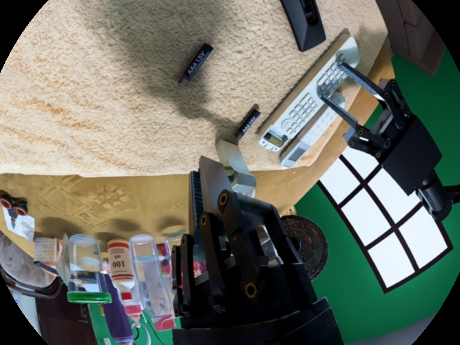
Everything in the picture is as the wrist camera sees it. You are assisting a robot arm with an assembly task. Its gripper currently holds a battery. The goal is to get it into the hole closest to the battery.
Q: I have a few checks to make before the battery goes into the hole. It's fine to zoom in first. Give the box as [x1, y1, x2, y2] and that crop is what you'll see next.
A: [180, 120, 280, 220]
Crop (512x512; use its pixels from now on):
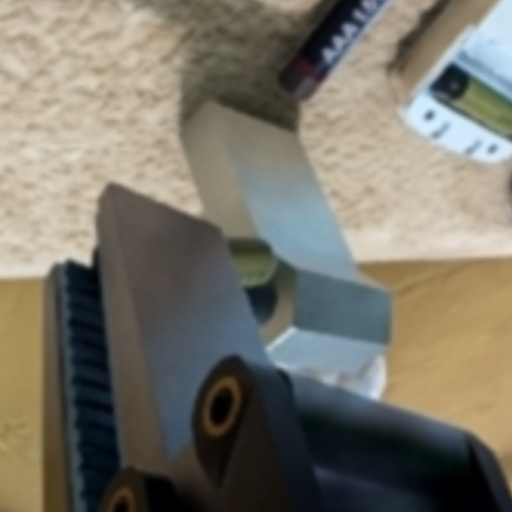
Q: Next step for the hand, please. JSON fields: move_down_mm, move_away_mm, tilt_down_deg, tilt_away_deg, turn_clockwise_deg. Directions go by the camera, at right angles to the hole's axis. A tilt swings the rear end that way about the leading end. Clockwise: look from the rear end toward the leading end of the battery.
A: {"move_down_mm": 8.4, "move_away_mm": -0.3, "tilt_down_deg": -10, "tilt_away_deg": 11, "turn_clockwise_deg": 0}
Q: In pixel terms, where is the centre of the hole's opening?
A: (258, 301)
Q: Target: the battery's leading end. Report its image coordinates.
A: (257, 260)
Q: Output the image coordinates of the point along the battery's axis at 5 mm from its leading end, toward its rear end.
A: (242, 261)
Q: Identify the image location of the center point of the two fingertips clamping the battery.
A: (133, 267)
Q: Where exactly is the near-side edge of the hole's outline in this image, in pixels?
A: (276, 306)
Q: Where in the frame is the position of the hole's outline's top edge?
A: (264, 275)
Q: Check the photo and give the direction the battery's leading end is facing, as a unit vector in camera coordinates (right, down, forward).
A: [0.61, -0.03, 0.79]
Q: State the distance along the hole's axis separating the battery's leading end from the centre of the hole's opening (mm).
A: 2.5
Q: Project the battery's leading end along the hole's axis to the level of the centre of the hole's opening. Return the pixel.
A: (265, 263)
